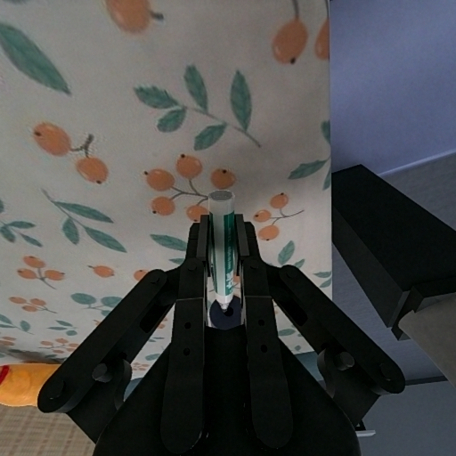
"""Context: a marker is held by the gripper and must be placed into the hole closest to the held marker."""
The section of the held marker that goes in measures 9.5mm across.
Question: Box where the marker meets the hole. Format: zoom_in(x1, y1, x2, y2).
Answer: zoom_in(170, 270, 270, 370)
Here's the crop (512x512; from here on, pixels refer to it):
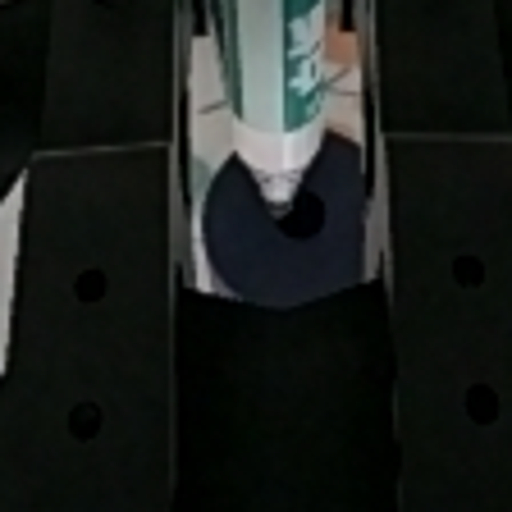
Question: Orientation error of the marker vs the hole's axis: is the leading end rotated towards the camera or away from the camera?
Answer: towards
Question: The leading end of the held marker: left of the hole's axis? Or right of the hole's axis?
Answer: left
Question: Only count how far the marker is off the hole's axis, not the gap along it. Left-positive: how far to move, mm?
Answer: -4 mm
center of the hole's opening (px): [300, 214]
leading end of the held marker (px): [279, 211]
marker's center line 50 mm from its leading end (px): [274, 44]
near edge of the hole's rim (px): [302, 239]
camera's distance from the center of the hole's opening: 21.3 cm
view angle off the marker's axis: 31°
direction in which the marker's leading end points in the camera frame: [0.01, 0.80, 0.59]
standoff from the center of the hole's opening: 1 mm
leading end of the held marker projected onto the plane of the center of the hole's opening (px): [279, 213]
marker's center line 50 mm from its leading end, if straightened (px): [268, 61]
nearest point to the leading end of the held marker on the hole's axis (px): [300, 211]
